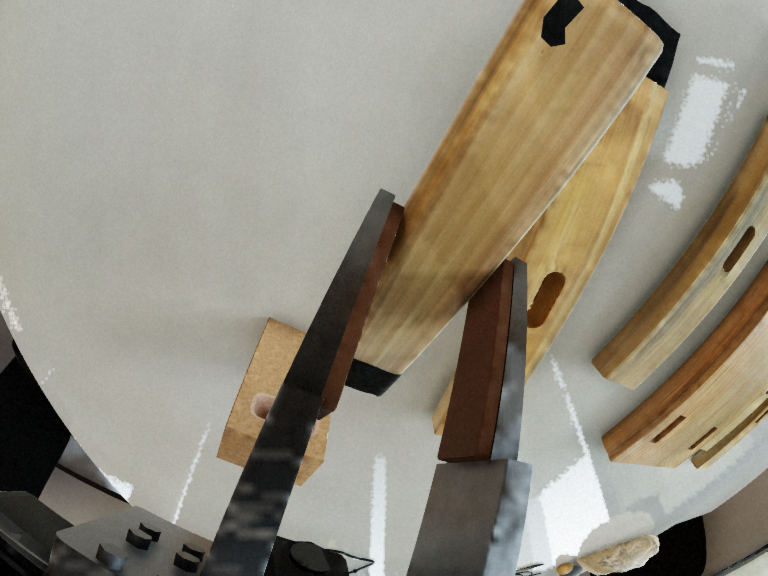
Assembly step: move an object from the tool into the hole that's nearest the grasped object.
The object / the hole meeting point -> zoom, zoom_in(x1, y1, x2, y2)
zoom_in(90, 90, 530, 530)
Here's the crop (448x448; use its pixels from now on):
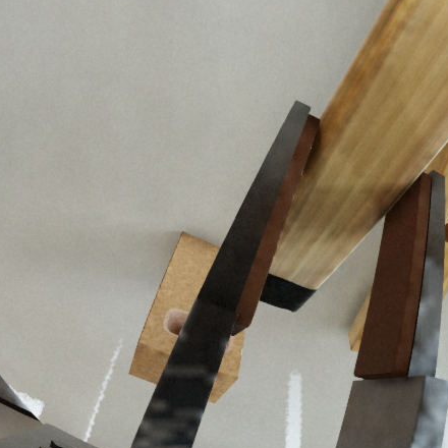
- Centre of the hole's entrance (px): (199, 330)
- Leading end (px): (266, 291)
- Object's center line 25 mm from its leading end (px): (292, 255)
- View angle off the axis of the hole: 34°
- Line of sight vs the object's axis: 33°
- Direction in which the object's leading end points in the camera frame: [-0.39, 0.63, 0.67]
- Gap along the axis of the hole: 35 mm
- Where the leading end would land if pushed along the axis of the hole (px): (233, 337)
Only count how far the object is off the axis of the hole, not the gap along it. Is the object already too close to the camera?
No
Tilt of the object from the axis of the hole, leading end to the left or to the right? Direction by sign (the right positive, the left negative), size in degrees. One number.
1
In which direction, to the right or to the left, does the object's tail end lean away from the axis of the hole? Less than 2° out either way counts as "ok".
ok
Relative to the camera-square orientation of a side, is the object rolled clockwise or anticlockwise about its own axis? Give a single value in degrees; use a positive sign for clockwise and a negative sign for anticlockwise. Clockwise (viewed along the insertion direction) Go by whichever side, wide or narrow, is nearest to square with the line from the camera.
-18
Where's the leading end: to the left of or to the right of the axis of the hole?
Right
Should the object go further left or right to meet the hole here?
left
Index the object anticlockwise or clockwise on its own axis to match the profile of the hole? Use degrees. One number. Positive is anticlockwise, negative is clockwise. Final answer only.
3
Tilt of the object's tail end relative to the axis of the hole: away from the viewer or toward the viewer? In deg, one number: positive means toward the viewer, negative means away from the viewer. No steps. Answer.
12
